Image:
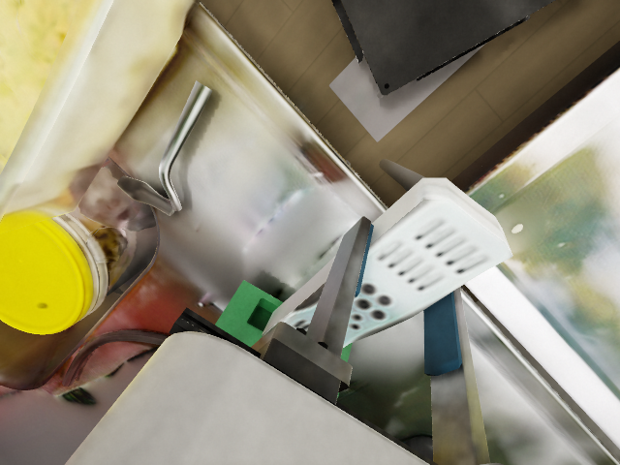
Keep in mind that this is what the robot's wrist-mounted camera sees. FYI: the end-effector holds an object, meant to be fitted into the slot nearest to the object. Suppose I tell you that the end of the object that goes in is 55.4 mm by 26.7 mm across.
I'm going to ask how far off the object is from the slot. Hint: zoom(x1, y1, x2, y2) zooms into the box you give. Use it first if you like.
zoom(160, 105, 520, 465)
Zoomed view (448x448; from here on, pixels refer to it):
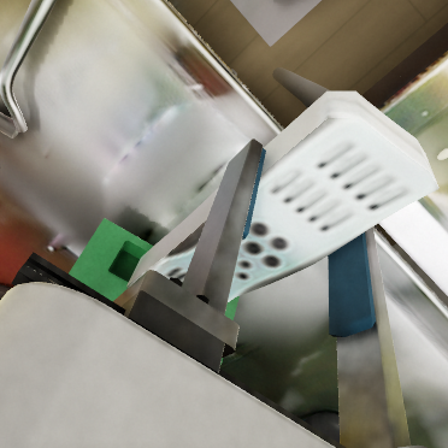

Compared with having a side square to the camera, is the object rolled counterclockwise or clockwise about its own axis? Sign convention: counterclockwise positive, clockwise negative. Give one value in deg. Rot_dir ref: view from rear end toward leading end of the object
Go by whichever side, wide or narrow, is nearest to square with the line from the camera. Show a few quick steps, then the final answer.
Across its leading end, its midline runs from x=133, y=271 to x=198, y=313
Square to the camera, that would run from x=145, y=258 to x=188, y=329
So it's rolled about 31° counterclockwise
=> +31

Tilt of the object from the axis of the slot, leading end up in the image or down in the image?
down

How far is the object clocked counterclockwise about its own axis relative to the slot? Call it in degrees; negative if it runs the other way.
+1

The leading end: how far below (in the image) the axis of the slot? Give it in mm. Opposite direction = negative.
+14.0

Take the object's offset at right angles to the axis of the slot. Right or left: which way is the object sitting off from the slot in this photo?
right
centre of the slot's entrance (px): x=150, y=273
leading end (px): x=166, y=292
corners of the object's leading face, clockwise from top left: x=140, y=256, x=202, y=297, x=193, y=330, x=126, y=287
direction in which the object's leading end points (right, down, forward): [-0.54, 0.58, 0.61]
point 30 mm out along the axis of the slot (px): x=165, y=258
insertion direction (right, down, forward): [-0.39, 0.55, 0.73]
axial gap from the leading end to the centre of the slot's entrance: 6.1 mm
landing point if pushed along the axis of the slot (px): x=163, y=295
